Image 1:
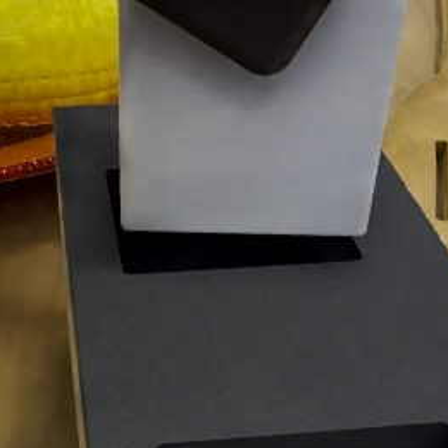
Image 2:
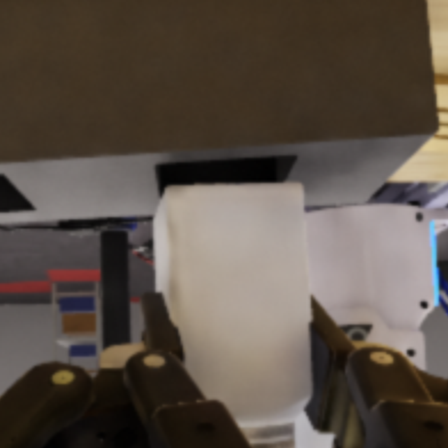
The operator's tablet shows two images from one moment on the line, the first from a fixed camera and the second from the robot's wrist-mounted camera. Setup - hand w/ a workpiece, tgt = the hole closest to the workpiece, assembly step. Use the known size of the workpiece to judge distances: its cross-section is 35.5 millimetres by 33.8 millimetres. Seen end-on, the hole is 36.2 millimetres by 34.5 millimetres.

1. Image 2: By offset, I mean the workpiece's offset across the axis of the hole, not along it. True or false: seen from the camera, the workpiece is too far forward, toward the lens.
False
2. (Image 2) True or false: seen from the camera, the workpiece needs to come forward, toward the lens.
True
